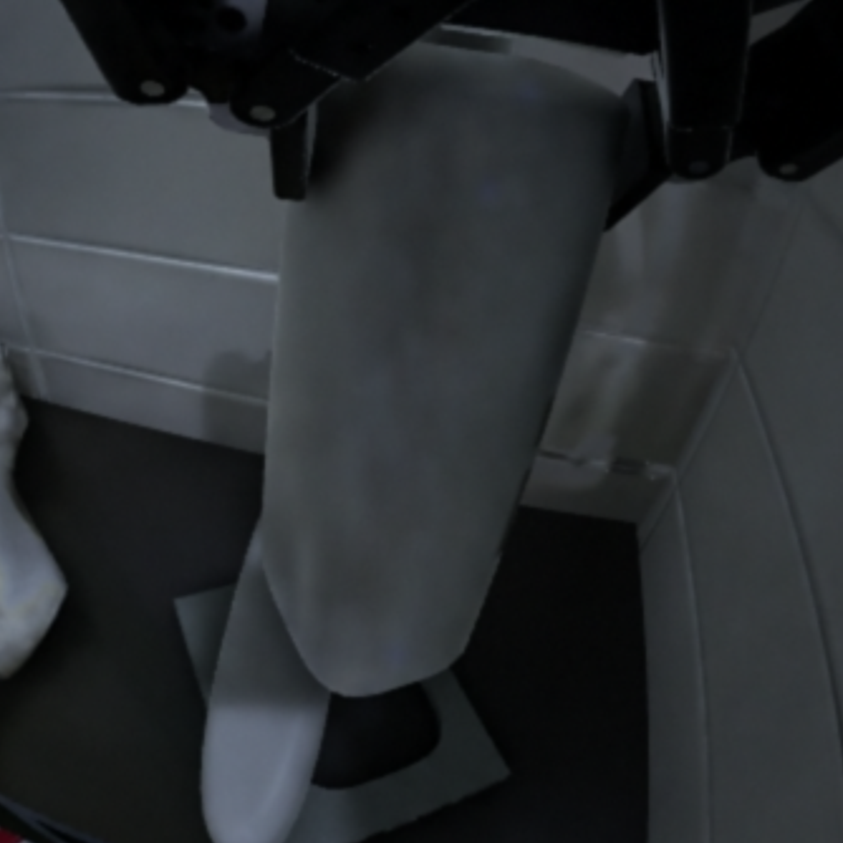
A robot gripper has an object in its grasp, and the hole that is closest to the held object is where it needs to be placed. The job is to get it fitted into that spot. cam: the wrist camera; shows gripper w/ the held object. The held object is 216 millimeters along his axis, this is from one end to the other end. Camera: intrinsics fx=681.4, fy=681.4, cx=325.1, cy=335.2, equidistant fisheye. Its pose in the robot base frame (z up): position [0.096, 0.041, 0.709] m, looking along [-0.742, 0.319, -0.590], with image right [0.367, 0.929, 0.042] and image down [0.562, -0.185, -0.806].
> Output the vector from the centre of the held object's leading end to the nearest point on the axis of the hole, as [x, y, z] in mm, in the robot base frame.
[13.8, -9.0, 0.0]

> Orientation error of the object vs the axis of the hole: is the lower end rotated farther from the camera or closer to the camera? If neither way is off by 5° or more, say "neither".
Closer

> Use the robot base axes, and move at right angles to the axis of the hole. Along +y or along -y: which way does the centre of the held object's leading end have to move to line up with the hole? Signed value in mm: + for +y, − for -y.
-9.0

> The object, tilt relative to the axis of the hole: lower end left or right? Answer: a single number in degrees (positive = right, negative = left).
-2

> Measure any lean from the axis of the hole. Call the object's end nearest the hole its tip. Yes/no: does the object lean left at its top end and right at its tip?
no

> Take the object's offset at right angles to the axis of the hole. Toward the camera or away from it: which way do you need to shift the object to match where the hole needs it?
Toward

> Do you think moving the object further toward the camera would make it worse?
No

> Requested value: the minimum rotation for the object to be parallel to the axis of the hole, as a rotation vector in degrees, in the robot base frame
[6, 7, 0]

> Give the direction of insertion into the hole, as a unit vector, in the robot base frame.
[0.00, 0.00, -1.00]

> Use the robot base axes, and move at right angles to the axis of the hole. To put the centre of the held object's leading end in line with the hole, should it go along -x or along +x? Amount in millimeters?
+x, 13.8 mm
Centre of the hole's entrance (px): (342, 684)
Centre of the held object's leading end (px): (357, 604)
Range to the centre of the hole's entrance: 27.6 cm
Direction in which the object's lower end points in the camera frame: [-0.09, 0.88, 0.46]
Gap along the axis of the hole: 35.6 mm
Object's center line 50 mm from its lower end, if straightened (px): (369, 520)
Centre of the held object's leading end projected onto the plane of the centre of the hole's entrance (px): (350, 649)
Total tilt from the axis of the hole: 9°
